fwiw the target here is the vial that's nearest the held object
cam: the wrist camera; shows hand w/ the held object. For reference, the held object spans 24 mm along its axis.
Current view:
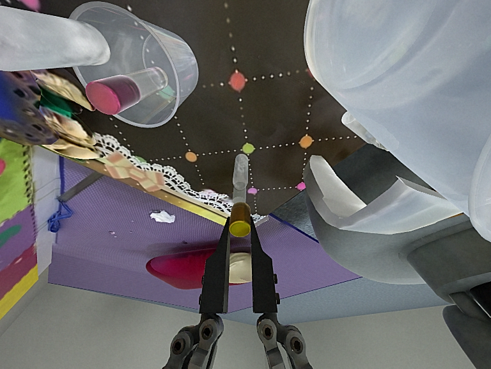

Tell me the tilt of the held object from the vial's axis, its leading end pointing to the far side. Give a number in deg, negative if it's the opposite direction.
11.7
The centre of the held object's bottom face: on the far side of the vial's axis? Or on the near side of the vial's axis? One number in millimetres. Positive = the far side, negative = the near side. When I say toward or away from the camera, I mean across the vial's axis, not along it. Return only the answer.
0
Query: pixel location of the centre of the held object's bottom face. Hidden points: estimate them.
(240, 209)
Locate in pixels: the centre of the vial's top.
(239, 201)
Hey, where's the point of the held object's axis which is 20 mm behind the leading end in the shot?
(240, 226)
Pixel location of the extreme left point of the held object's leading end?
(231, 209)
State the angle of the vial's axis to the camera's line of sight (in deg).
47.0 degrees
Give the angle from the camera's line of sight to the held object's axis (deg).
38.3 degrees
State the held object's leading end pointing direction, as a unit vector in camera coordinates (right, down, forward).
[0.00, -0.49, 0.87]
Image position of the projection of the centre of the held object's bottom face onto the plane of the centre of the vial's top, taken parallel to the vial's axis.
(241, 201)
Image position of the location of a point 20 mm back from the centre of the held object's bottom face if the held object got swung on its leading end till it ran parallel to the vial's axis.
(239, 229)
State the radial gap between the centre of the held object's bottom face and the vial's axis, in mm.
2 mm
